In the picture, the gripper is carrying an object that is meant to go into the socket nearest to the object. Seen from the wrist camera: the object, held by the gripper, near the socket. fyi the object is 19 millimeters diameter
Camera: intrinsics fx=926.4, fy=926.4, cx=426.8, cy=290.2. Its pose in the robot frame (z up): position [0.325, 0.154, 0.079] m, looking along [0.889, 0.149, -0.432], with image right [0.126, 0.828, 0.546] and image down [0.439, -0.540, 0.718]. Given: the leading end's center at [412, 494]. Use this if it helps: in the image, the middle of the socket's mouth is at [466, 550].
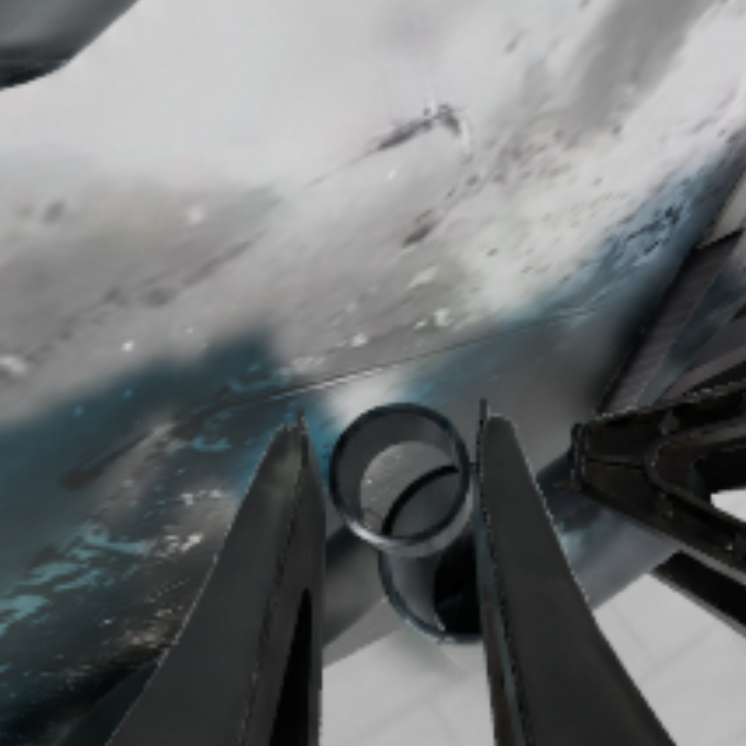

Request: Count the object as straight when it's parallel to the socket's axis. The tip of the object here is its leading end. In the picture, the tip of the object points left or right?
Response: left
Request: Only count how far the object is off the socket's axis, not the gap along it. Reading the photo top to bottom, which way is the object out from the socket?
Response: Toward the top
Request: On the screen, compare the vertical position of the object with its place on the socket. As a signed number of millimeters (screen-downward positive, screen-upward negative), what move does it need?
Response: +8 mm
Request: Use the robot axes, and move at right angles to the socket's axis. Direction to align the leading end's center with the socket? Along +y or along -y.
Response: +y
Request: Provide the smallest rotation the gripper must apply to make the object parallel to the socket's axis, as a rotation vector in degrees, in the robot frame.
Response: [0, -9, -1]
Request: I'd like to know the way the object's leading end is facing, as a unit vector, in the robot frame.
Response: [0.99, 0.01, -0.14]
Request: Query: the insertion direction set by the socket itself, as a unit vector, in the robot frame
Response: [1.00, 0.00, 0.01]
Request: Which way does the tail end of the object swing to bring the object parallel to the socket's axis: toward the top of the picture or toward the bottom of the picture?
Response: up
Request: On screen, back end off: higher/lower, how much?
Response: Lower, 7°
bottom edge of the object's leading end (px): [412, 558]
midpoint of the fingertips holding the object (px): [394, 445]
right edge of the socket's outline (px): [546, 548]
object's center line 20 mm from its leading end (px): [401, 476]
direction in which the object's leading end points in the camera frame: [0.06, 0.33, 0.94]
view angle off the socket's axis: 12 degrees
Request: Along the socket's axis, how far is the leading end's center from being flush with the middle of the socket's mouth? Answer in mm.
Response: Can't tell exactly from nearly end-on: roughly 0 to 4 mm. A side view would settle it.
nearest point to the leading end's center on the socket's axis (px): [465, 548]
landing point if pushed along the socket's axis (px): [413, 497]
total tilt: 9 degrees
